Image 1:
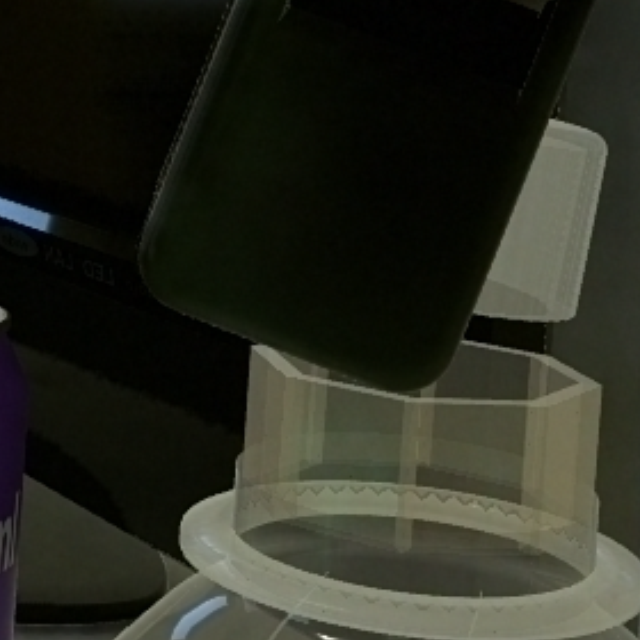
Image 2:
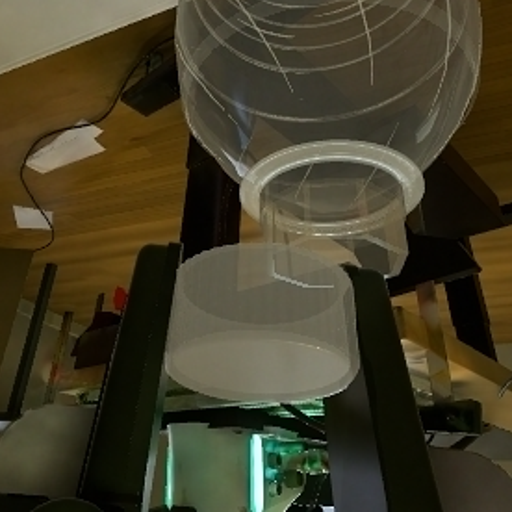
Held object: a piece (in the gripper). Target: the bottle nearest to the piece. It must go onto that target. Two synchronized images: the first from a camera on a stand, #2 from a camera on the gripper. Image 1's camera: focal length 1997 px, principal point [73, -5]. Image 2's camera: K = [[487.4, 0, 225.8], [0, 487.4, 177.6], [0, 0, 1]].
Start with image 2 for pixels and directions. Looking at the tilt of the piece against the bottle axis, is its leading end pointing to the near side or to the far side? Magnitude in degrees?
8.2° to the far side

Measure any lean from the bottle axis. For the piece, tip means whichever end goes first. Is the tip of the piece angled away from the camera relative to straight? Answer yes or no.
yes

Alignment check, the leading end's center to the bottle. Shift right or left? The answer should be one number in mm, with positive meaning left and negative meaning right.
-12

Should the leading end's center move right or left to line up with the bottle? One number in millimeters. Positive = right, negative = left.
+12

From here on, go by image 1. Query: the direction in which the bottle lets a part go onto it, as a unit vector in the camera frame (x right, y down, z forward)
[-0.07, 1.00, 0.03]

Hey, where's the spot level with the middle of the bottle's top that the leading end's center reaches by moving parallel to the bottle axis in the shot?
[374, 330]

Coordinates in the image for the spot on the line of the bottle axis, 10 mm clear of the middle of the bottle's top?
[433, 222]

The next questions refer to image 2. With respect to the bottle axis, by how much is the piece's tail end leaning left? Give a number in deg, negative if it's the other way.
-1.0

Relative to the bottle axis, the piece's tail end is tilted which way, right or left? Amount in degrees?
1.0° right

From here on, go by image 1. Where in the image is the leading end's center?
[379, 268]

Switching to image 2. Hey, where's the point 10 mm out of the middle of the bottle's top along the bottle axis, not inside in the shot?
[337, 325]

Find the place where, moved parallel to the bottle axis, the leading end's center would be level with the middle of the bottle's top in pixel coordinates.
[261, 263]

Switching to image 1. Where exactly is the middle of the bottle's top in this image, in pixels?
[423, 365]

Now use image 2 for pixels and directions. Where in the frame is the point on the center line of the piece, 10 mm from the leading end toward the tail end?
[260, 351]

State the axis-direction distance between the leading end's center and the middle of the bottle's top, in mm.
5

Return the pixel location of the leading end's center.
[260, 290]

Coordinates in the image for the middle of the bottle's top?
[333, 264]
